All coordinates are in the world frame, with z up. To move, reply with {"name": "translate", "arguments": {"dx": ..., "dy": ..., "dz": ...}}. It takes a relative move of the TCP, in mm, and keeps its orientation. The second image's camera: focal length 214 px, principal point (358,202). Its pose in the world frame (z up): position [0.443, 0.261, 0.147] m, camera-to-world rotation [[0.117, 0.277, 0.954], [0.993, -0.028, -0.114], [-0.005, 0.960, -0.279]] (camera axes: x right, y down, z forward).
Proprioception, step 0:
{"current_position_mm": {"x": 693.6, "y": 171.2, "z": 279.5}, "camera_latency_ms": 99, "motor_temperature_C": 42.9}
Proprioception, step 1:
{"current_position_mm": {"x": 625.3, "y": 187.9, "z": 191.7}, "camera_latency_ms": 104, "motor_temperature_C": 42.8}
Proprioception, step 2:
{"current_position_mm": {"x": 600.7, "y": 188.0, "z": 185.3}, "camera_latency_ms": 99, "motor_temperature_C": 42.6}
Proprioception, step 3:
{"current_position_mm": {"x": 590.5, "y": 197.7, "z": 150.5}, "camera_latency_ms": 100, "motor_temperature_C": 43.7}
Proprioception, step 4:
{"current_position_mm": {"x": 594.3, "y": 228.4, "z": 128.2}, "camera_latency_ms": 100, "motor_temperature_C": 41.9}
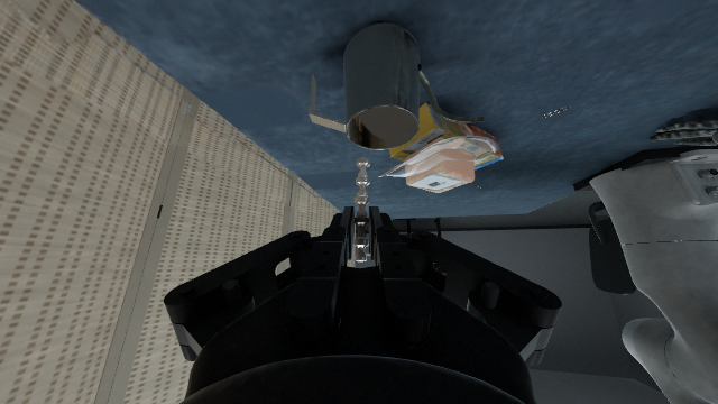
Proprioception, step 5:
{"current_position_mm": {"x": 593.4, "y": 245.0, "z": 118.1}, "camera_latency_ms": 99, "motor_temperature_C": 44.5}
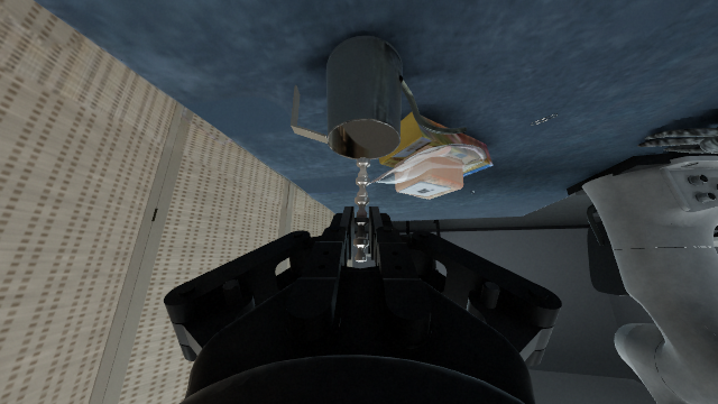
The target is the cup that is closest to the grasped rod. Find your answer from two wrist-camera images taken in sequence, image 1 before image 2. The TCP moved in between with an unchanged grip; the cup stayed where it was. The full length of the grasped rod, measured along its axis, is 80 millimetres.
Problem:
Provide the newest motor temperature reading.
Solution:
44.5 C

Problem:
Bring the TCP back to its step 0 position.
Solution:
{"name": "translate", "arguments": {"dx": 100.2, "dy": -73.8, "dz": 161.4}}
